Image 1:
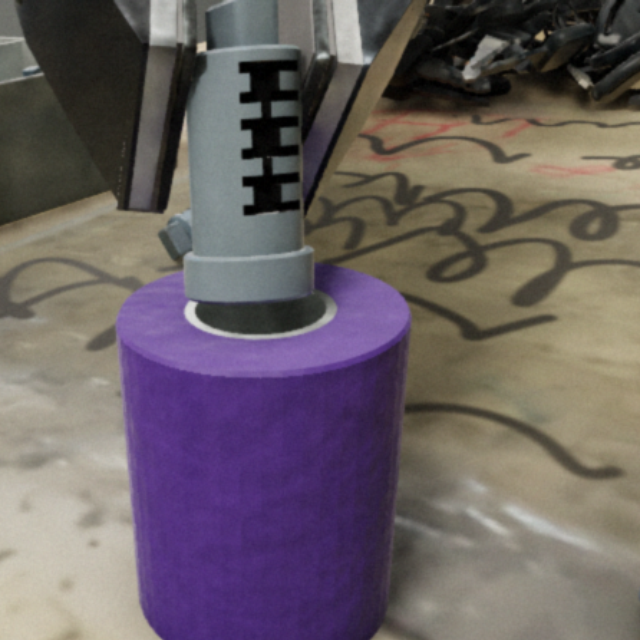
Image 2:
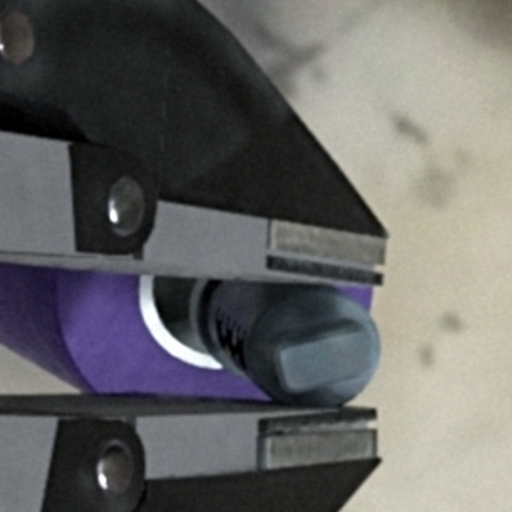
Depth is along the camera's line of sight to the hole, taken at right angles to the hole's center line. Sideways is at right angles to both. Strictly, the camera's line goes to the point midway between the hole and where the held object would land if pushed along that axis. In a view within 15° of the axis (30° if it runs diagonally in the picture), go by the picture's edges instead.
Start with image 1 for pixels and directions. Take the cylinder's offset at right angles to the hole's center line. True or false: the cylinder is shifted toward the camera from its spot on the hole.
True
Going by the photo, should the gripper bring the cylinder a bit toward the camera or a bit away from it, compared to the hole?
A bit away from the camera, 3.1 mm.
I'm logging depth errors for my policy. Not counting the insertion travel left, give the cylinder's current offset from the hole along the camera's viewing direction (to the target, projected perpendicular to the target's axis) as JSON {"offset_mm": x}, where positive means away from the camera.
{"offset_mm": -3.1}
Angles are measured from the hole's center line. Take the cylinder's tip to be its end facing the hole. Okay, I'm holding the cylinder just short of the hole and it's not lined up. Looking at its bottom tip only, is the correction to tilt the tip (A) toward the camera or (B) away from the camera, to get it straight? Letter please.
B
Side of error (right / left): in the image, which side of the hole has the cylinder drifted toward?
Left
